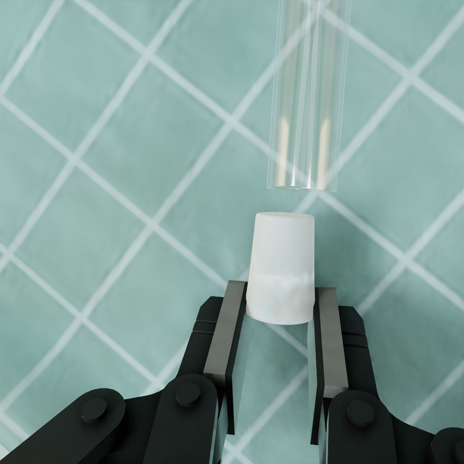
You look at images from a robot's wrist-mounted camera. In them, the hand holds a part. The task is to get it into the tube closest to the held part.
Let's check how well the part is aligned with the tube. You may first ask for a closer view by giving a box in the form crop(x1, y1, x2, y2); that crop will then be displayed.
crop(190, 180, 390, 380)
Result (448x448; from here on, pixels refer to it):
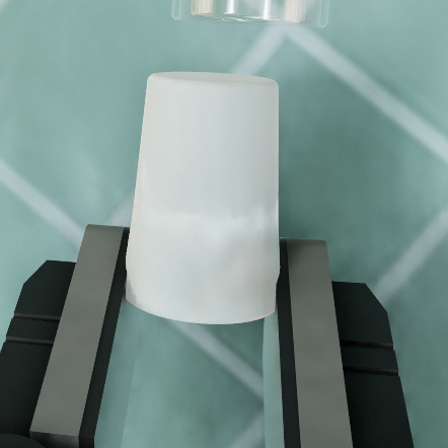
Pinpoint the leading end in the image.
(212, 76)
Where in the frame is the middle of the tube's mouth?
(248, 22)
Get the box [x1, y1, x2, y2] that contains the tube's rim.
[178, 18, 320, 26]
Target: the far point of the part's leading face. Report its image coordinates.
(214, 72)
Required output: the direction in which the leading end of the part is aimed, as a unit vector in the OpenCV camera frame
[0.04, -0.99, -0.13]
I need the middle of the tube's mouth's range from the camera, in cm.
11.9 cm
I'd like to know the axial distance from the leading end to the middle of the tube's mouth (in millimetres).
7.0 mm
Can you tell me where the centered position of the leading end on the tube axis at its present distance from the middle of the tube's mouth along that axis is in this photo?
(244, 76)
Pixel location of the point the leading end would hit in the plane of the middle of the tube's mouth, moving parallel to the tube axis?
(216, 19)
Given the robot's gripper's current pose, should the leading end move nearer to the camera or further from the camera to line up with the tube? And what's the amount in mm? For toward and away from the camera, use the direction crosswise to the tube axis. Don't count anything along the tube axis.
Can't tell exactly from this view: probably between 7.0 mm nearer and 13.0 mm further. I'd look again from closer, or from another side.
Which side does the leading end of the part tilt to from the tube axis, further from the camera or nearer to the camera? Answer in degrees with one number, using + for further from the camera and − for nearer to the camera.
-2
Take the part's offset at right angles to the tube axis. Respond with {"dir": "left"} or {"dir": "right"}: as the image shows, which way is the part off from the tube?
{"dir": "left"}
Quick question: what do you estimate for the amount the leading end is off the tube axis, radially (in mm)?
8.3 mm
